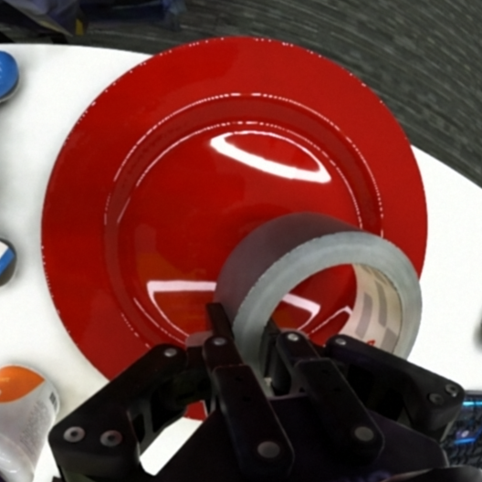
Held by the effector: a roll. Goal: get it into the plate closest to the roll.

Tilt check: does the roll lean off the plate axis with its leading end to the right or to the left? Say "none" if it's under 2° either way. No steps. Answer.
none
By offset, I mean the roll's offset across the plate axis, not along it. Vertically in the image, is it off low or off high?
Low
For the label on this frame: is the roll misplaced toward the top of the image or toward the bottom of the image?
Bottom
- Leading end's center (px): [301, 300]
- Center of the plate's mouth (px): [256, 256]
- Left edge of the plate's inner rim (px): [47, 260]
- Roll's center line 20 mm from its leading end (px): [315, 315]
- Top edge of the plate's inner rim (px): [259, 47]
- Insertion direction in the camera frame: [-0.05, -0.35, 0.93]
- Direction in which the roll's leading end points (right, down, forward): [-0.07, -0.37, 0.93]
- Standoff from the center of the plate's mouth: 0.021 m
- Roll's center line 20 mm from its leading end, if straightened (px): [314, 315]
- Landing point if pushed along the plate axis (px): [289, 288]
